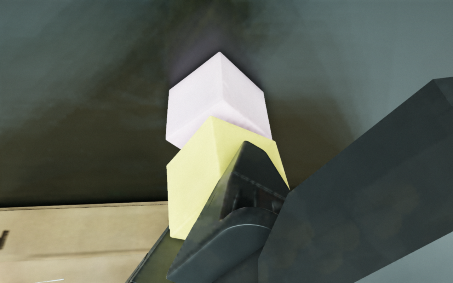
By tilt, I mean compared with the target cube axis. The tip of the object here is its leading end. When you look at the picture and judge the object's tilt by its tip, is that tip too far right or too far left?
The tip is too far left.
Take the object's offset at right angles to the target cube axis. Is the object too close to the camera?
Yes.
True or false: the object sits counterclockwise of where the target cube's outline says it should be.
True.
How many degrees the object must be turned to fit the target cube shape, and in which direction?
13° clockwise
